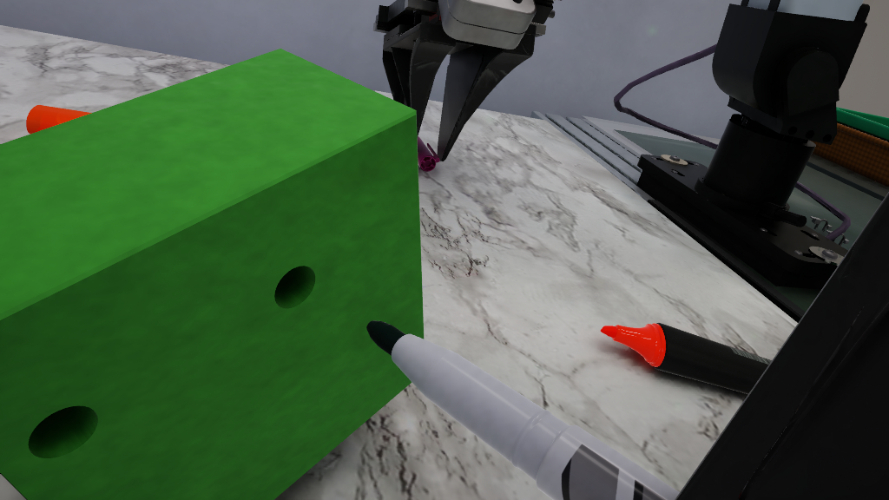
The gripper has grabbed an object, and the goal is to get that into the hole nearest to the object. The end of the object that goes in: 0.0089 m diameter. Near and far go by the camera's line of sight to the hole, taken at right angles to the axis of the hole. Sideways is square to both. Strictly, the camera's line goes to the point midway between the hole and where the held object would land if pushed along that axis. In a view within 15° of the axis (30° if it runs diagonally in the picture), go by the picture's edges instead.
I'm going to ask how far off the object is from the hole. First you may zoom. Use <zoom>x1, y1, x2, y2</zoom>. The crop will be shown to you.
<zoom>220, 130, 550, 460</zoom>
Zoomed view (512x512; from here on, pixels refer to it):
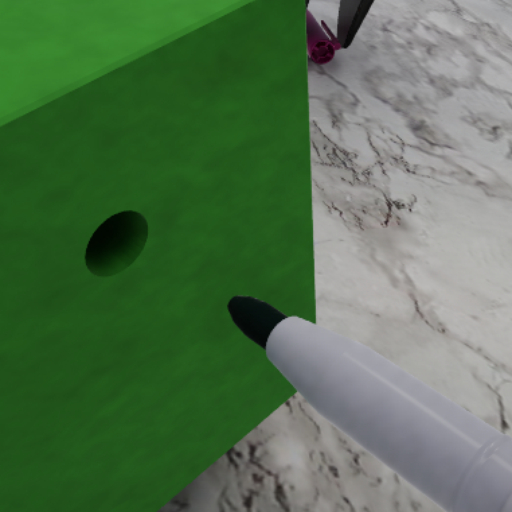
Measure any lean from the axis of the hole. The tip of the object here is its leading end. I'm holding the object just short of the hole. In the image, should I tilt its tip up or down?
Up
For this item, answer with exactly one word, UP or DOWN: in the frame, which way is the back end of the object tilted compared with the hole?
UP
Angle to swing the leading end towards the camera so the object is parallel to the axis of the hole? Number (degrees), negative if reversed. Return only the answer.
3.2
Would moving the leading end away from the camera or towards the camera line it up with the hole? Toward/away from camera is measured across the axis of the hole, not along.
Away
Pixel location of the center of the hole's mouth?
(117, 244)
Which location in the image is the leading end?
(230, 300)
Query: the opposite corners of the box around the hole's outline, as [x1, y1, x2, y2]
[85, 210, 148, 276]
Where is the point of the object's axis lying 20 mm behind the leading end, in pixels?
(358, 390)
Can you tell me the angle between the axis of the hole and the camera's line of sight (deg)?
49.4
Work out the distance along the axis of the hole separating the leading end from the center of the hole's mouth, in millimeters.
21
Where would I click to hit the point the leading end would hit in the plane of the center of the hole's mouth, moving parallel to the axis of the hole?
(122, 217)
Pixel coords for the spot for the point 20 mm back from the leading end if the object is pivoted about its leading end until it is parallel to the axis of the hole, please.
(357, 398)
